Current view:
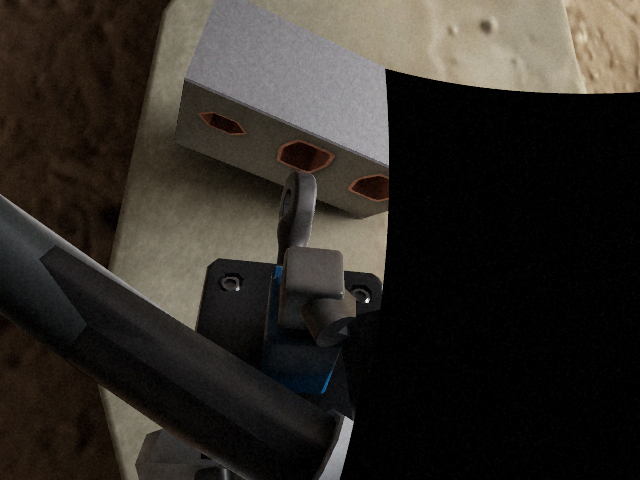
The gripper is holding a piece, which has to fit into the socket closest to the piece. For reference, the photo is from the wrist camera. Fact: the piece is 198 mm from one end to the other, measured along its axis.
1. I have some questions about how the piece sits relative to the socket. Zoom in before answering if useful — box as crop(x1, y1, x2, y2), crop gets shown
crop(230, 90, 420, 280)
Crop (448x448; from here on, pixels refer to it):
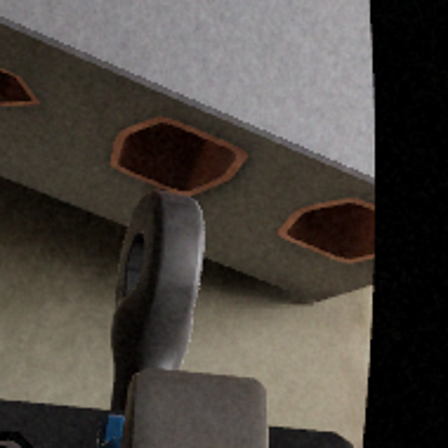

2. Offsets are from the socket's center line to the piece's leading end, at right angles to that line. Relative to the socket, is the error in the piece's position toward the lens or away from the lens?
Toward the lens

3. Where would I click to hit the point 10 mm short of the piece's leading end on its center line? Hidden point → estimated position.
(159, 275)

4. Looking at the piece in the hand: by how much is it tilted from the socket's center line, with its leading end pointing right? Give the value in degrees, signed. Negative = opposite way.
-13

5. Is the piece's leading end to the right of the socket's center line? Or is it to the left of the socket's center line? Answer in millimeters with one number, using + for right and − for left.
1

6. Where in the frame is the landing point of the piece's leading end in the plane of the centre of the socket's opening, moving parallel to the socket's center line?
(185, 141)

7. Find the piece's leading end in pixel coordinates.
(167, 193)

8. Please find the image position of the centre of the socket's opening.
(172, 158)

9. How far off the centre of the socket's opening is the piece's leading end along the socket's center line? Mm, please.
7 mm

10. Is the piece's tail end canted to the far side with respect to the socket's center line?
yes

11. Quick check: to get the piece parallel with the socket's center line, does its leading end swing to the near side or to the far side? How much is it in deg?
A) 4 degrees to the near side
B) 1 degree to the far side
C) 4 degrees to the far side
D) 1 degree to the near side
C

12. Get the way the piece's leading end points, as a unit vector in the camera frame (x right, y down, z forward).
[0.10, -0.99, 0.09]
